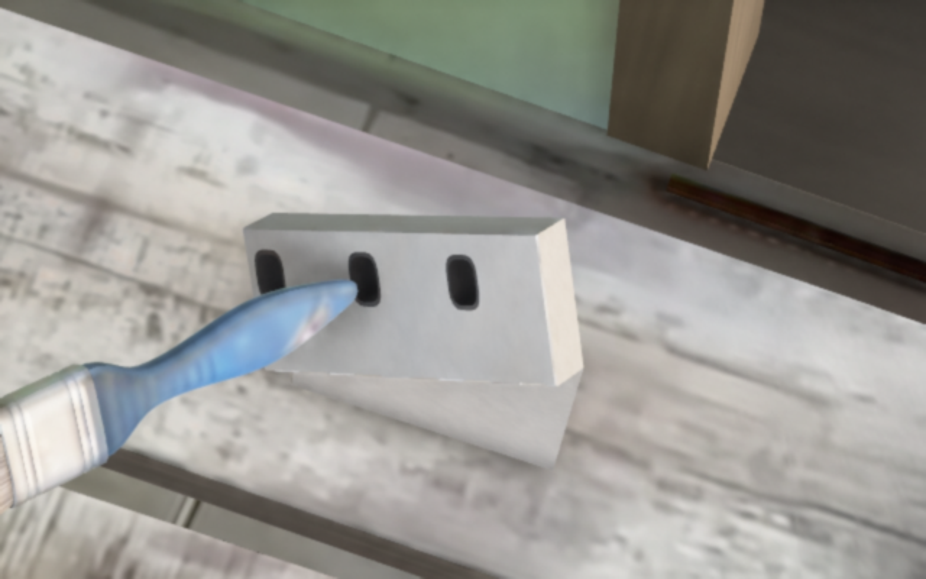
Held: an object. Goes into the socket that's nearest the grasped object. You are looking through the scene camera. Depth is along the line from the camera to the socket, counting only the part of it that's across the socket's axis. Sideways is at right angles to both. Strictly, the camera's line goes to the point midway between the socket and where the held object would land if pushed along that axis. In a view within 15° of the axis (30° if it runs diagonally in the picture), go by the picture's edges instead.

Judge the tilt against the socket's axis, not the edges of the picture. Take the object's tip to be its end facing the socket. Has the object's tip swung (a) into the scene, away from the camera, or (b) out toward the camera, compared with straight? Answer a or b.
b
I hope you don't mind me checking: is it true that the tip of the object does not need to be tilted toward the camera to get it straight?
Yes
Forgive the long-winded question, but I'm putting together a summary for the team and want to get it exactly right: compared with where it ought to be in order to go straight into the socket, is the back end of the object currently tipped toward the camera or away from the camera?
Away
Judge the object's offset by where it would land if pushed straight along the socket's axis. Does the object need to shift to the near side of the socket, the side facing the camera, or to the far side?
far
